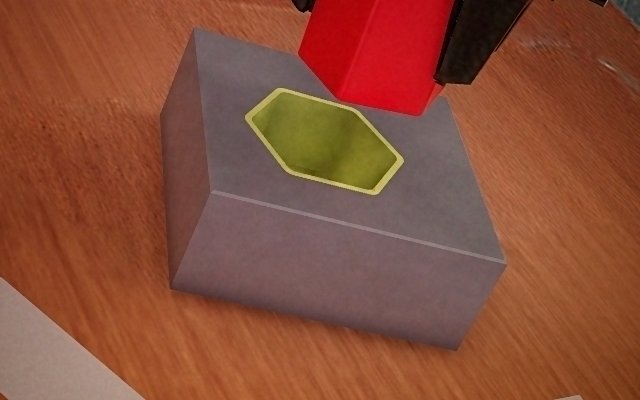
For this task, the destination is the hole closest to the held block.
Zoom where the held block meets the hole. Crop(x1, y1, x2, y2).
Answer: crop(150, 0, 480, 330)
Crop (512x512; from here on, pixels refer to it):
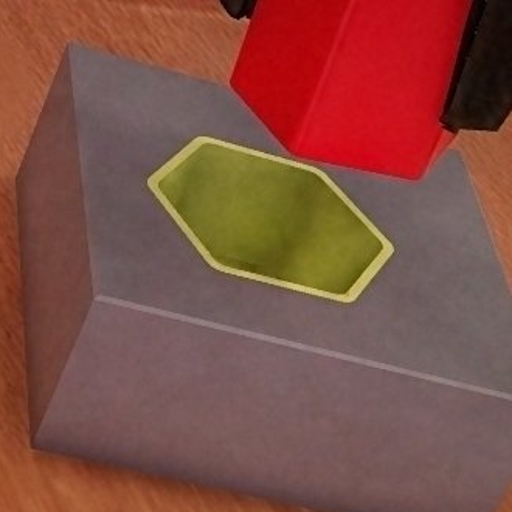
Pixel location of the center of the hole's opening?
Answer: [269, 216]
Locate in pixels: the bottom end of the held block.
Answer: [341, 109]
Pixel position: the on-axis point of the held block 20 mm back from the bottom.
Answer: [378, 13]
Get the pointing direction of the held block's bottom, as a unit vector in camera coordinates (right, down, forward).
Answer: [-0.30, 0.77, 0.56]
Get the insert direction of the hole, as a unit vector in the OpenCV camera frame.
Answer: [-0.37, 0.77, 0.52]
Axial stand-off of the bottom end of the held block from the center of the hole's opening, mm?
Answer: 24.2 mm
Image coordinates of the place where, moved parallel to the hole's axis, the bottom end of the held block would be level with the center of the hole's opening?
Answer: [290, 217]
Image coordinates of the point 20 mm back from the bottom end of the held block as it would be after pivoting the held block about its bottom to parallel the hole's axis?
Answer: [386, 14]
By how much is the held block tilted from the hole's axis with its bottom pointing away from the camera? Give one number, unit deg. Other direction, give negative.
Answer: +2
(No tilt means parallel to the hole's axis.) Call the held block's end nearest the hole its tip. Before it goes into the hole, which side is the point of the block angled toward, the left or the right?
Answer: It's angled toward the right.
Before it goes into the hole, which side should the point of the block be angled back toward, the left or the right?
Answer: It should be angled back toward the left.
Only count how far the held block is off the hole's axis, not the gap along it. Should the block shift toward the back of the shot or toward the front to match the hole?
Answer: Toward the front
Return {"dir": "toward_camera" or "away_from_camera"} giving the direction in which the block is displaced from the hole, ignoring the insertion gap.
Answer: {"dir": "away_from_camera"}
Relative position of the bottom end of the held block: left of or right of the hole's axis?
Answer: Right
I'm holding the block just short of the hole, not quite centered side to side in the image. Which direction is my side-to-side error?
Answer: Rightward.
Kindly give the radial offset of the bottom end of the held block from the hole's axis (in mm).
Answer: 4.7 mm
